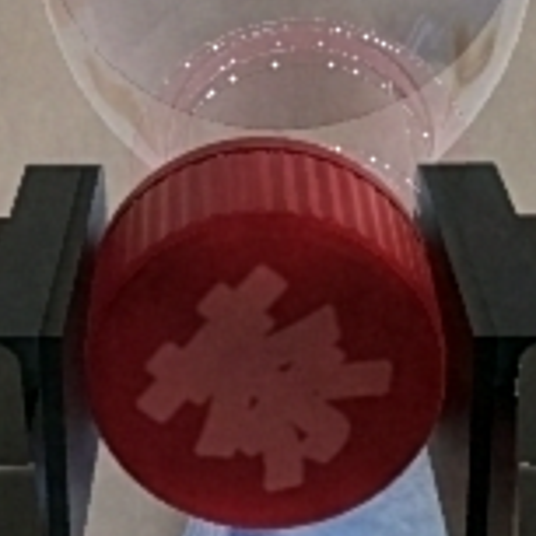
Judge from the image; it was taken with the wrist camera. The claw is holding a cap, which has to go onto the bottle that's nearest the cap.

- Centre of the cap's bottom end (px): [261, 291]
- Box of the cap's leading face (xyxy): [92, 134, 430, 437]
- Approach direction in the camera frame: [0.02, -0.51, 0.86]
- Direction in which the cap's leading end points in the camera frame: [0.01, -0.37, 0.93]
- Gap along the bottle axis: 4.6 mm
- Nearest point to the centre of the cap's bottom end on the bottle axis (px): [308, 292]
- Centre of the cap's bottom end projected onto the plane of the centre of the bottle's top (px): [260, 261]
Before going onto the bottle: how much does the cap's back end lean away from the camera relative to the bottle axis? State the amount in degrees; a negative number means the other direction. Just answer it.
-9
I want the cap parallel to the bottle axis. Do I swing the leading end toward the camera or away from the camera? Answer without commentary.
Toward
